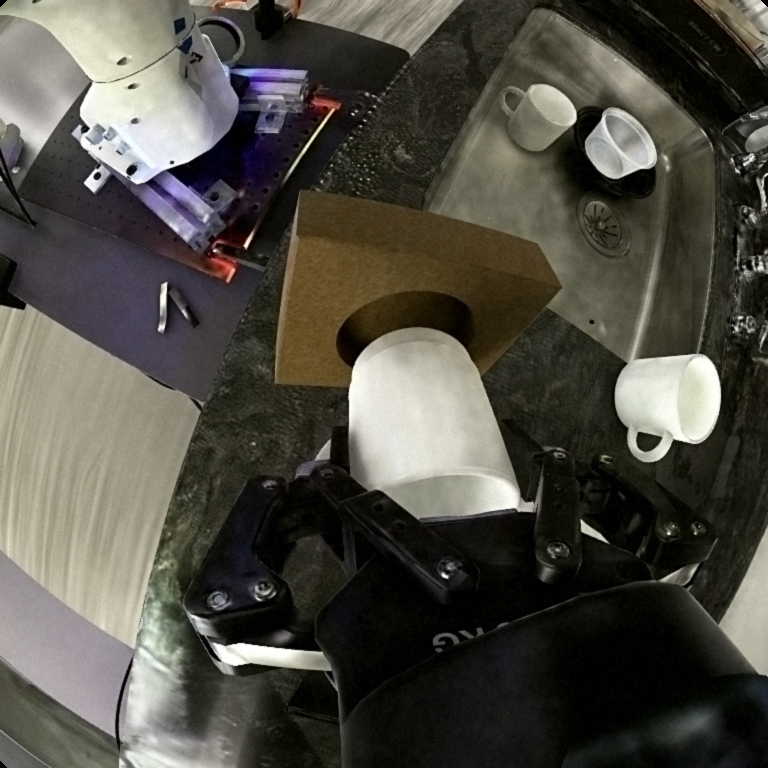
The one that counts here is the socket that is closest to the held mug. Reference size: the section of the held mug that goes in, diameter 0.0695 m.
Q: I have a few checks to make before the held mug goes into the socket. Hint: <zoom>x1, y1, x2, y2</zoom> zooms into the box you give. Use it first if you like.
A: <zoom>270, 200, 630, 560</zoom>
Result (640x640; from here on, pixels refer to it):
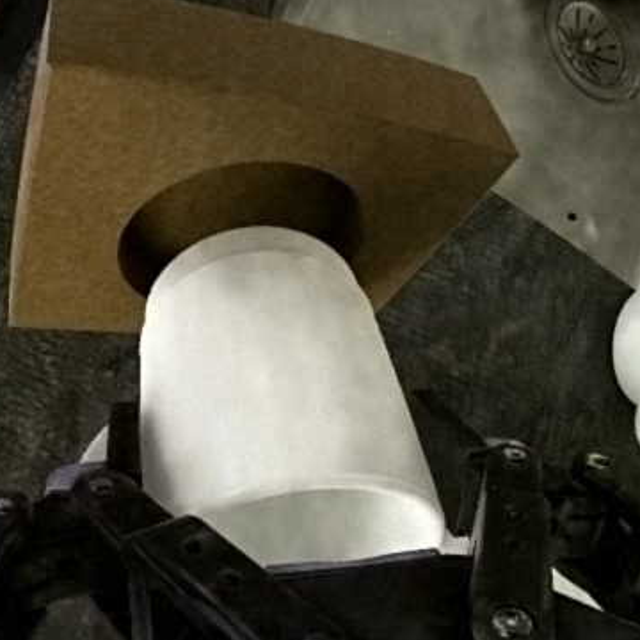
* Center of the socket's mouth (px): (244, 249)
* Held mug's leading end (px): (252, 313)
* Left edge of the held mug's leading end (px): (149, 332)
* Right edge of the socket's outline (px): (366, 226)
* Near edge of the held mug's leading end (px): (235, 226)
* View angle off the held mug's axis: 42 degrees
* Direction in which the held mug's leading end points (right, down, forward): [-0.06, -0.67, 0.74]
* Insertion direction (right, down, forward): [-0.12, -0.86, 0.49]
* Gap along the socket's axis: 12 mm
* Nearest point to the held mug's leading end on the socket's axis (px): (250, 283)
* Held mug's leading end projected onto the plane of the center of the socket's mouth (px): (246, 281)
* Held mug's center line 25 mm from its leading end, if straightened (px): (266, 386)
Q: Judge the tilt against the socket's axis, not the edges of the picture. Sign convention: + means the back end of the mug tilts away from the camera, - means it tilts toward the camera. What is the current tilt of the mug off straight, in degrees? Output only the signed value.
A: -18
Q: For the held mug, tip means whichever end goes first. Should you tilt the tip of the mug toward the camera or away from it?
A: toward
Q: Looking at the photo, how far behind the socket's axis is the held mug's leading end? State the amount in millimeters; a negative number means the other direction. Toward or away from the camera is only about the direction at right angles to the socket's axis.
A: 17
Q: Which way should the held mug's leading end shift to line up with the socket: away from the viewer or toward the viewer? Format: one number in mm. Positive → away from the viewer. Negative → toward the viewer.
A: -17
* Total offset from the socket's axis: 17 mm
